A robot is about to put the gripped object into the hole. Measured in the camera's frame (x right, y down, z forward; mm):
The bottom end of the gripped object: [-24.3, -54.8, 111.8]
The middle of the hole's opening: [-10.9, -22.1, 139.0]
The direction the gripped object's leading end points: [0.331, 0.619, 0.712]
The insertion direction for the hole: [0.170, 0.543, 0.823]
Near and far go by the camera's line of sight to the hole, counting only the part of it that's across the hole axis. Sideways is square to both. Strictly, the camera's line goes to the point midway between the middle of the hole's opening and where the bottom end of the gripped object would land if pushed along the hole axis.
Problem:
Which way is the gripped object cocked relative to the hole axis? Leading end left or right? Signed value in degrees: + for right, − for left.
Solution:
7
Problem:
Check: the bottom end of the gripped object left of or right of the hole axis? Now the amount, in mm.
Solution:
left, 2.3 mm
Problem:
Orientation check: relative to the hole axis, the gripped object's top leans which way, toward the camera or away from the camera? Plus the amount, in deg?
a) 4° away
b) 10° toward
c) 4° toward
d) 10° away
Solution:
d
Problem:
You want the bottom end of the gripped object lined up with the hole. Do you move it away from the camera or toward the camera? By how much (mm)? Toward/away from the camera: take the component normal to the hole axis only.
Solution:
toward, 13.7 mm
